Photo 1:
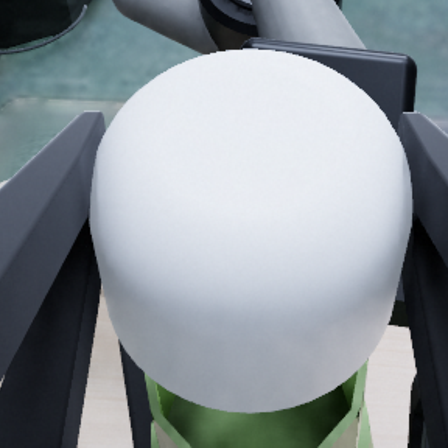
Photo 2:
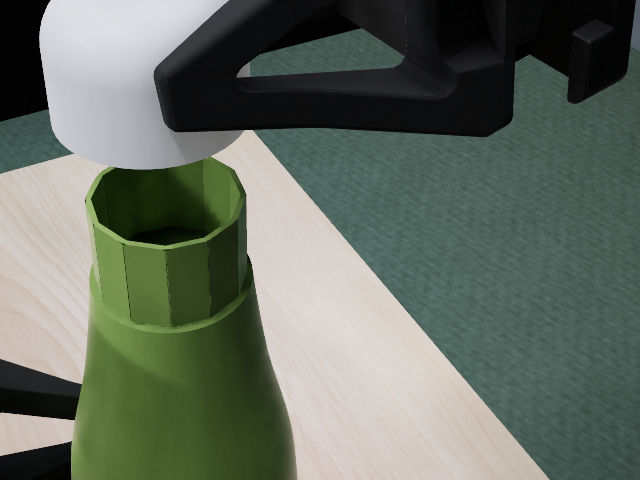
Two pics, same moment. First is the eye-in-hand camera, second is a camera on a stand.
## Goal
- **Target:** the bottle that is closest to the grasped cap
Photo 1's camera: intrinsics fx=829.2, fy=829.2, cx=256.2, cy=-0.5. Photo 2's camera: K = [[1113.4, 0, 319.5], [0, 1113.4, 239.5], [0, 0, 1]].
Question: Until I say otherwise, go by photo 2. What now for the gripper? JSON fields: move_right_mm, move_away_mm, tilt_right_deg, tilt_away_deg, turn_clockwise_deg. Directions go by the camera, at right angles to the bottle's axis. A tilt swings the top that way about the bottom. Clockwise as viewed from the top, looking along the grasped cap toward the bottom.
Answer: {"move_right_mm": 2.0, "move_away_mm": 1.0, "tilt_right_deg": 1, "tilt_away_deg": -3, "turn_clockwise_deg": 0}
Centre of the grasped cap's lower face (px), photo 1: (250, 264)
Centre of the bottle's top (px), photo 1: (255, 357)
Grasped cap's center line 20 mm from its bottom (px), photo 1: (252, 183)
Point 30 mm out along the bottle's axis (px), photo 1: (248, 256)
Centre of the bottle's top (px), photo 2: (166, 195)
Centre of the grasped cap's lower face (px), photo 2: (151, 113)
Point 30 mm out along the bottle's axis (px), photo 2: (159, 88)
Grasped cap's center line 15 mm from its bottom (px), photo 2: (146, 52)
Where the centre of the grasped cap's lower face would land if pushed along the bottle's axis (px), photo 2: (157, 199)
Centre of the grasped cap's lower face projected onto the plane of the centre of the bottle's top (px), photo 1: (255, 344)
